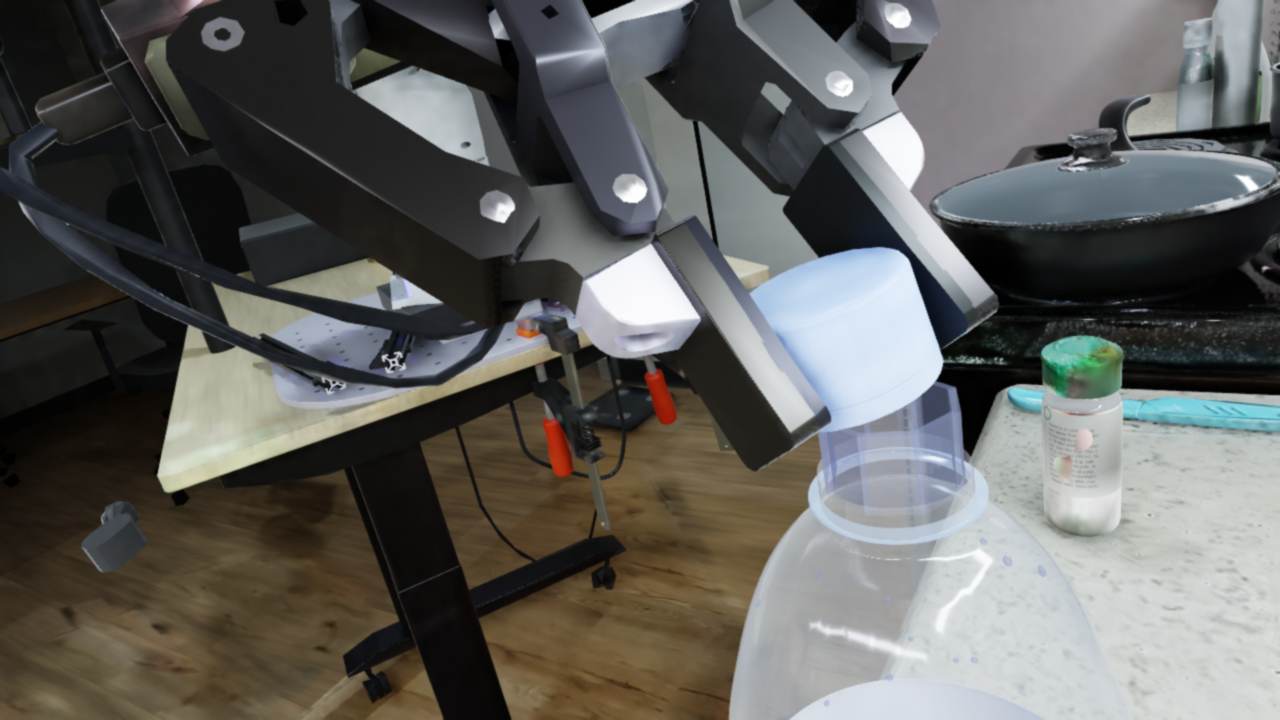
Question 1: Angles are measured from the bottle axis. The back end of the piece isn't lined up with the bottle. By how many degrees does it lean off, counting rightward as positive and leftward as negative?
-12°
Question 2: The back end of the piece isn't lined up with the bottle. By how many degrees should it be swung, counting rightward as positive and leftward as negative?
+12°
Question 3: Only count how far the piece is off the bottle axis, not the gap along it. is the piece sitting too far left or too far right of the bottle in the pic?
too far left
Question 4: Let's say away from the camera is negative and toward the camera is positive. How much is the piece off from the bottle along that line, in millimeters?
+3.0 mm
